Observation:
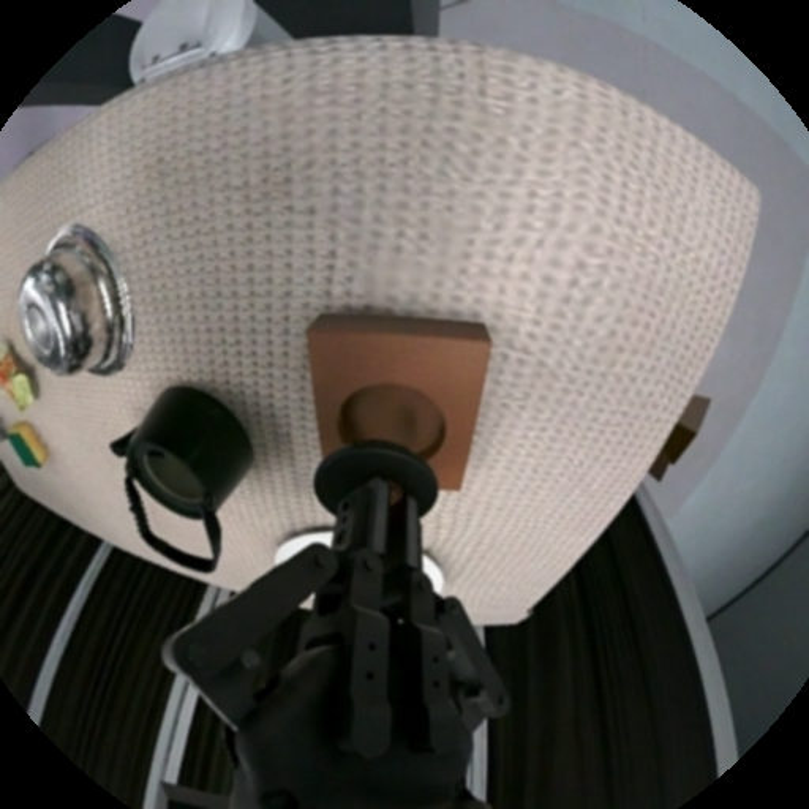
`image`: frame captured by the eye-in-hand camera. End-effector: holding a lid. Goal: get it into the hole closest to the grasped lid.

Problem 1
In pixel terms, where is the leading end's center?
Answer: [376, 475]

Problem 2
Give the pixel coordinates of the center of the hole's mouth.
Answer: [390, 430]

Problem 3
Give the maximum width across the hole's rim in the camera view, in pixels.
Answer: 110 px

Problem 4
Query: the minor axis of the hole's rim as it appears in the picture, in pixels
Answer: 85 px

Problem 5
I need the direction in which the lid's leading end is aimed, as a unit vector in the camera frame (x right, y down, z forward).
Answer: [0.00, -0.57, 0.82]

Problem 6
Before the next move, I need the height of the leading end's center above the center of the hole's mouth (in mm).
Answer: 29.0 mm

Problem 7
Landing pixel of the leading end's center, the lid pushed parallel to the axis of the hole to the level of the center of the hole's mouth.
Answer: [383, 437]

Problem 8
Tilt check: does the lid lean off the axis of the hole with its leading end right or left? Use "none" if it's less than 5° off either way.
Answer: none

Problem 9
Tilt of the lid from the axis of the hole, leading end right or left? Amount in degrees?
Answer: left, 3°

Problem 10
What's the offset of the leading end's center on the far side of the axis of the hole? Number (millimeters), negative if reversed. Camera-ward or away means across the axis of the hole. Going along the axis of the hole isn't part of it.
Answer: 6.1

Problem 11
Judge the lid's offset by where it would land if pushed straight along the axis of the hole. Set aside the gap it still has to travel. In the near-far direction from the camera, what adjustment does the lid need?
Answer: Move it nearer the camera.

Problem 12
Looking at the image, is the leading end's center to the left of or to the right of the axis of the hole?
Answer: left

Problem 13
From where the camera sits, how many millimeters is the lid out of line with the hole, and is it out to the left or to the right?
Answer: 3.4 mm, to the left
